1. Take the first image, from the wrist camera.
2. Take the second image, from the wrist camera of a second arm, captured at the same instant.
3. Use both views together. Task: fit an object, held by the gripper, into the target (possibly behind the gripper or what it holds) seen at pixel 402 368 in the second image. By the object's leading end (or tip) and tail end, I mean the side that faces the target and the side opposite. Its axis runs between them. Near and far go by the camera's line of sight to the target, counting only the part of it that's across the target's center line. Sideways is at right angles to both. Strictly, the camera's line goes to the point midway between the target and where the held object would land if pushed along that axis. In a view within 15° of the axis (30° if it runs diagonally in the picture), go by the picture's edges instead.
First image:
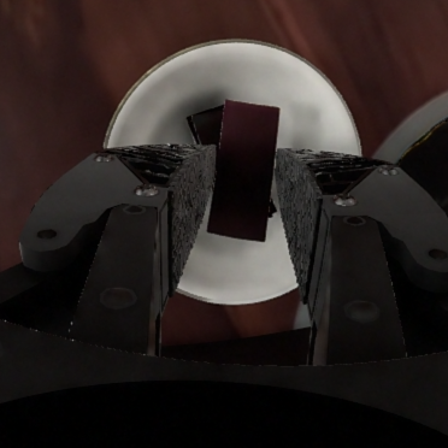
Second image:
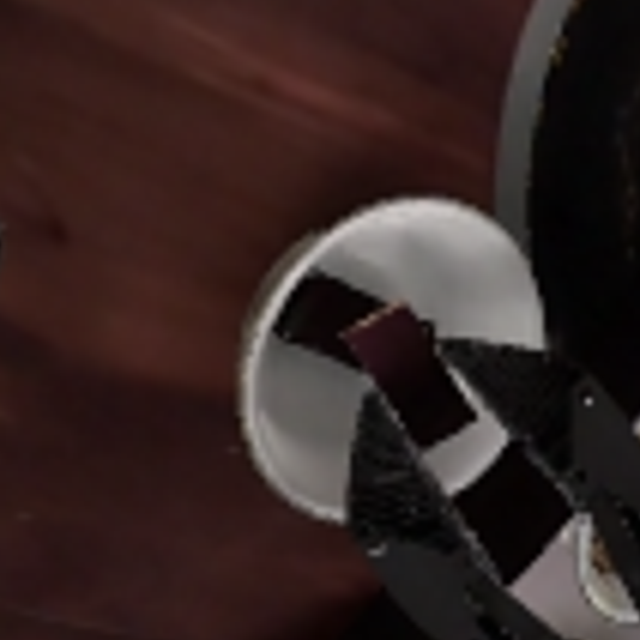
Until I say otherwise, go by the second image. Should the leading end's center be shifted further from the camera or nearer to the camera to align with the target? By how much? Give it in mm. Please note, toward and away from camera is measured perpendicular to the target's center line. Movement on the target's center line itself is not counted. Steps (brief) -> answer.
The second image: leading end at [412, 376], target at [402, 368]
The first image: leading end at [245, 170], target at [242, 172]
Let g be the gap along the axis, d the offset away from the second image's camera, and s the offset downward in the second image
s ≈ 0.7 mm
In the second image it looks 4.0 mm out along the axis: 0.62 g + 0.79 d = 4.0
In the first image it looks -0.9 mm across the axis (down is positive): 0.93 d + 0.36 s = -0.9
Solving: g = 8.0 mm, d = -1.2 mm
Answer: 1.2 mm further
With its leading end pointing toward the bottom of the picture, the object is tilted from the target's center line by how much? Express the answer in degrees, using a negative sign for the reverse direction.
-12
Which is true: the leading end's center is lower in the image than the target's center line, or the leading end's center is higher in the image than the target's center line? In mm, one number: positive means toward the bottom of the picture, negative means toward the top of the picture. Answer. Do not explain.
0.7
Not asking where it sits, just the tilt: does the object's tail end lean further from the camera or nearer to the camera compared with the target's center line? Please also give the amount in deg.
9° nearer
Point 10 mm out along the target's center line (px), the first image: [248, 173]
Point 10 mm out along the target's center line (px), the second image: [419, 378]
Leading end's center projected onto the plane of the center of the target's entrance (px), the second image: [398, 368]
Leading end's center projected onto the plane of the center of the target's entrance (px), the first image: [240, 169]
